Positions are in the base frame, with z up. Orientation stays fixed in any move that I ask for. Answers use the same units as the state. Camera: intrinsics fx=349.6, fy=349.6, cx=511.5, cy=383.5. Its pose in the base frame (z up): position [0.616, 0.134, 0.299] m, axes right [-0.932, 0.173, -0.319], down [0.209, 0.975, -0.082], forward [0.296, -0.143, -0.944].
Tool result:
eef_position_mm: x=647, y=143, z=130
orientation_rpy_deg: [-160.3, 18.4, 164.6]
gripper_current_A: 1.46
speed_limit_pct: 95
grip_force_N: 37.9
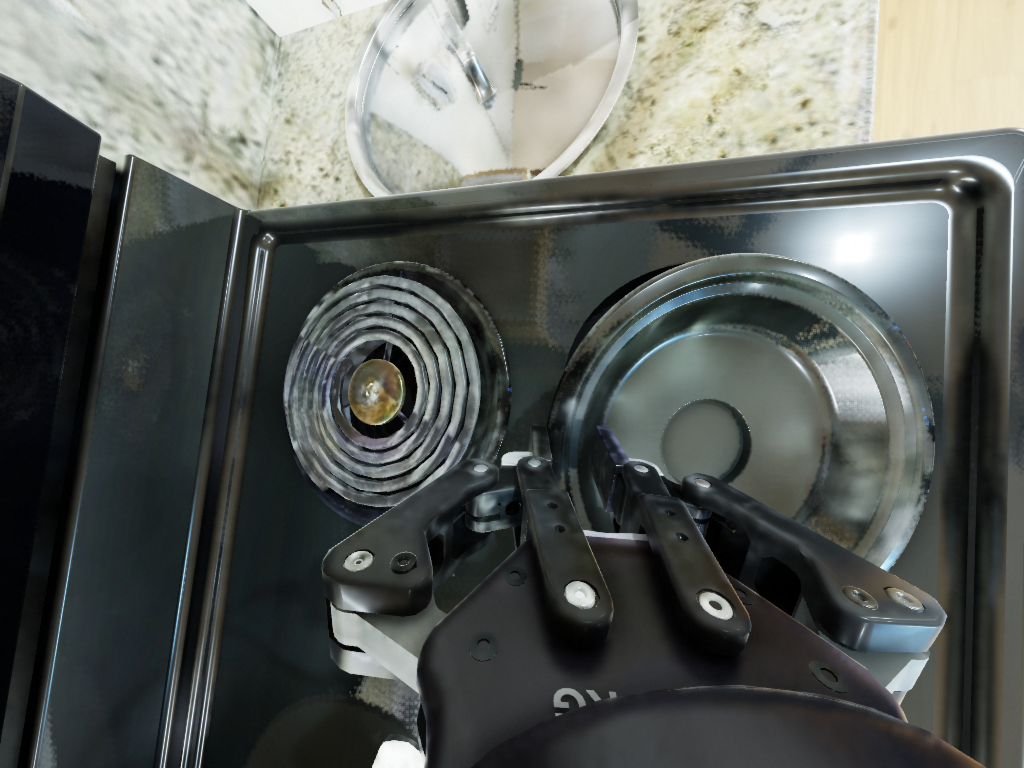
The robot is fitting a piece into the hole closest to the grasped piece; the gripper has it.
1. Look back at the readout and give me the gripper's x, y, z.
x=647, y=143, z=130
